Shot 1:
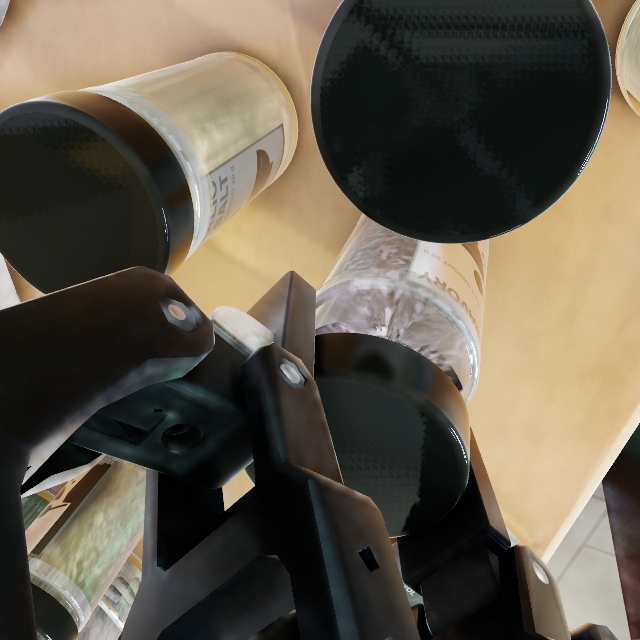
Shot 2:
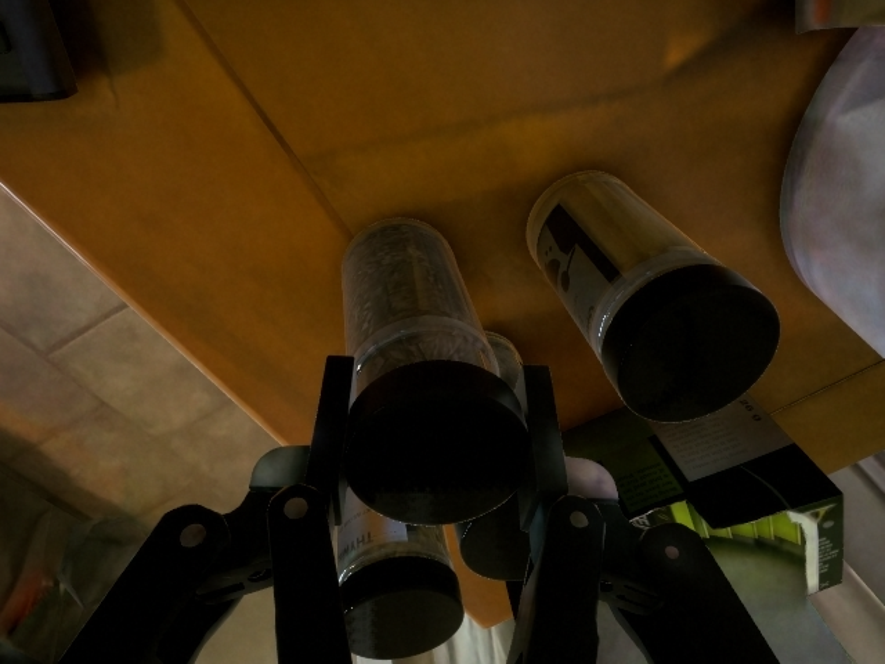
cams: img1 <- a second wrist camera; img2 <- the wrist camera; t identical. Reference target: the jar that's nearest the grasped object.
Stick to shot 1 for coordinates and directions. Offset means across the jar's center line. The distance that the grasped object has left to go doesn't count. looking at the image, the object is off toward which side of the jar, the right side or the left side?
the left side
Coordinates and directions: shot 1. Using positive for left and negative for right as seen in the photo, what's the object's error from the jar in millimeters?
+1.0 mm
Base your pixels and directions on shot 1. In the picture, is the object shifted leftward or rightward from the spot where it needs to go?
It's shifted leftward.
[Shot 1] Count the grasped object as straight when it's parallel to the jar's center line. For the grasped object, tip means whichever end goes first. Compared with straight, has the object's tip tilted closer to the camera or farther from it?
Closer to the camera.
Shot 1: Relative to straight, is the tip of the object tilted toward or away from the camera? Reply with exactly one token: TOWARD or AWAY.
TOWARD
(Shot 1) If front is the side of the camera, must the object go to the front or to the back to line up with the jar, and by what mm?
To the front, 2.1 mm.
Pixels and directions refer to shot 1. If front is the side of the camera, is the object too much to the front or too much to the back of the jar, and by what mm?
Too much to the back, 2.1 mm.
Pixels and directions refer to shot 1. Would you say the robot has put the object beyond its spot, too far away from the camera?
Yes
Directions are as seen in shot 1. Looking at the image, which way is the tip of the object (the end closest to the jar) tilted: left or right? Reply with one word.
left
